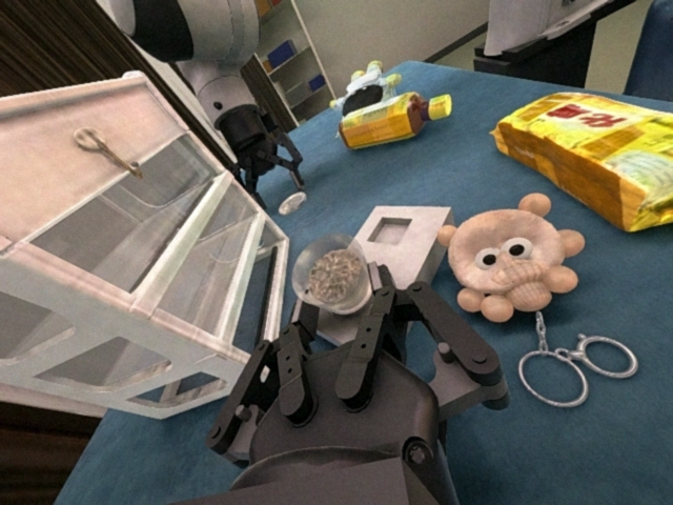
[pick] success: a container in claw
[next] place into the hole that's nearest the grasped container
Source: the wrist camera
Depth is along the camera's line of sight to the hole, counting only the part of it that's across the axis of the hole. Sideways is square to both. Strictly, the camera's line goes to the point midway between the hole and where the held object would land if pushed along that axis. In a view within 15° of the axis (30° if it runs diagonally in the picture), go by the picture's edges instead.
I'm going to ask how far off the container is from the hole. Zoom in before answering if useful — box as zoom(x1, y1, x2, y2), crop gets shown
zoom(300, 220, 420, 340)
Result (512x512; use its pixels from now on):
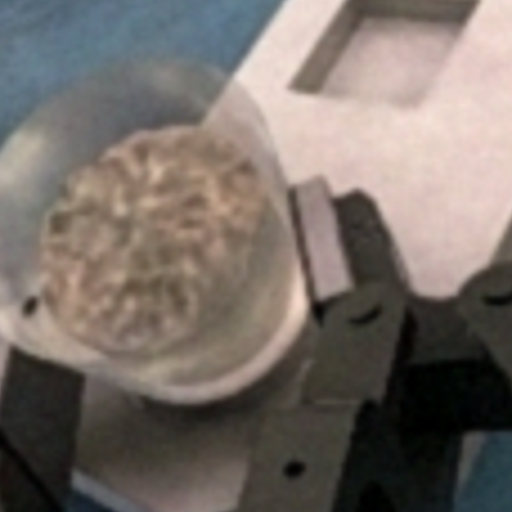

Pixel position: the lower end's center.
(203, 290)

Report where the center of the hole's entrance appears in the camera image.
(218, 308)

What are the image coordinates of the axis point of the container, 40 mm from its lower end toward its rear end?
(111, 197)

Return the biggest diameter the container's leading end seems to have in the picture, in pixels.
234 px

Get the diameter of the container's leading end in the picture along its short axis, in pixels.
195 px

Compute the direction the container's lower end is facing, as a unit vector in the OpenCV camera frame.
[0.43, 0.52, 0.74]

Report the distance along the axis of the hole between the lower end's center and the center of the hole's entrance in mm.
7.3 mm

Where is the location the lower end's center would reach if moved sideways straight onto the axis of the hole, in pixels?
(203, 289)

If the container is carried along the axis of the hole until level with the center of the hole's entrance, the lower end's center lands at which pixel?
(218, 309)

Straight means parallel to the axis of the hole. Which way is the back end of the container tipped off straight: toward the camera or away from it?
The back end is tipped toward the camera.

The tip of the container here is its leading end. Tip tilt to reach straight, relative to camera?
9° toward the camera.

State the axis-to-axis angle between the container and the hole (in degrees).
10°
